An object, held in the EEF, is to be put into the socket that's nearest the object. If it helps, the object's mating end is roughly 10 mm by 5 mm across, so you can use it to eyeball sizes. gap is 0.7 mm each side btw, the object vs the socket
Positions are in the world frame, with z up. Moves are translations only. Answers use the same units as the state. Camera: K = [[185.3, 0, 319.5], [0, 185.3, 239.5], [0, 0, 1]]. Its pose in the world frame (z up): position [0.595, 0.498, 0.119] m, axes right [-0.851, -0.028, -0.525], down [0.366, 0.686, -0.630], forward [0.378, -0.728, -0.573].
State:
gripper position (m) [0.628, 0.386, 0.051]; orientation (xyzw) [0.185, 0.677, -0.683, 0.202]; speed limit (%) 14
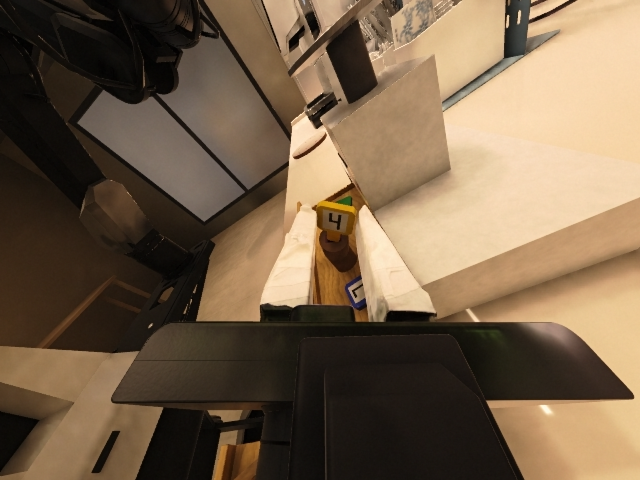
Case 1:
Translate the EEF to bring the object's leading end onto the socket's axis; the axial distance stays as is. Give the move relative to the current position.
[0.000, -0.002, 0.001]
